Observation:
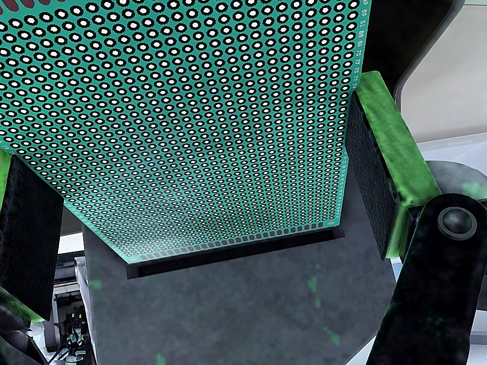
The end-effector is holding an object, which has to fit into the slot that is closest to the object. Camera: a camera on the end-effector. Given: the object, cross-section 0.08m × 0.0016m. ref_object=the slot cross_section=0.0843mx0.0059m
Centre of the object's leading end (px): (232, 242)
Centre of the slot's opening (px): (235, 250)
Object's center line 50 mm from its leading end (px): (206, 179)
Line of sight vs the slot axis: 5°
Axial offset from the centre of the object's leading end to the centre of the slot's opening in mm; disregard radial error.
Unclear when looking along the axis: probably 1 to 20 mm. A look from the side would help.
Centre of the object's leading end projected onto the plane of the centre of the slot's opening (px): (232, 243)
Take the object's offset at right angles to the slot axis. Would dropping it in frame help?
Yes
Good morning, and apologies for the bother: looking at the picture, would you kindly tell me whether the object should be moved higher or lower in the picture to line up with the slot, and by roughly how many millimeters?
Lower, by 2.5 mm
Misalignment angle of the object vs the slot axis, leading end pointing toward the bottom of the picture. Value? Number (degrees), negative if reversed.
15
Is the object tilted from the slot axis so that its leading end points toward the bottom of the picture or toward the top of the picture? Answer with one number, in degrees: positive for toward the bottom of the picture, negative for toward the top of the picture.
15
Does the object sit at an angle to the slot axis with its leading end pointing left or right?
Right
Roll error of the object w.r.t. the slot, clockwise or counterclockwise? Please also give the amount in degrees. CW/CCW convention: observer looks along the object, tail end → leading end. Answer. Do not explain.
Clockwise, 2°
